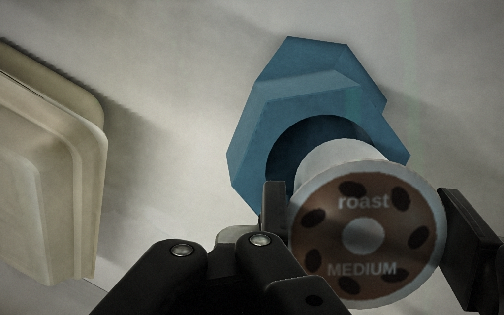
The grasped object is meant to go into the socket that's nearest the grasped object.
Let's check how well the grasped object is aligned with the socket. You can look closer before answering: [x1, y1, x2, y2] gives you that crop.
[220, 70, 450, 300]
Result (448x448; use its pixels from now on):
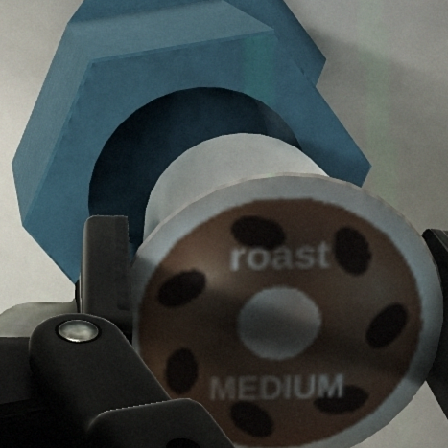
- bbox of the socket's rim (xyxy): [88, 86, 308, 298]
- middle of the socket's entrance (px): (199, 196)
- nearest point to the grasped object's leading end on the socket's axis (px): (203, 203)
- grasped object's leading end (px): (237, 220)

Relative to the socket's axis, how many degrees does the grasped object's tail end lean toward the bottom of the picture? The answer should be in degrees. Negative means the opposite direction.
2

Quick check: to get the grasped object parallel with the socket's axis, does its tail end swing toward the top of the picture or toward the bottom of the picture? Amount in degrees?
2 degrees up
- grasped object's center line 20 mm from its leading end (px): (253, 263)

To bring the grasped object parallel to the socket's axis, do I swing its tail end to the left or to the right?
right

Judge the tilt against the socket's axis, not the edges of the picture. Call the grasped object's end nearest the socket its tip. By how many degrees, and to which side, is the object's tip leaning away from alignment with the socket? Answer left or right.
7 degrees, right
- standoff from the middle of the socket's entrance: 3.8 mm
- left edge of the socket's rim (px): (87, 200)

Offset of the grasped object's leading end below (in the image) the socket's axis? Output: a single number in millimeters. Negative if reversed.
3.8

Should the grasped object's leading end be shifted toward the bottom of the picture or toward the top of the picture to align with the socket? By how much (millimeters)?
3.8 mm up
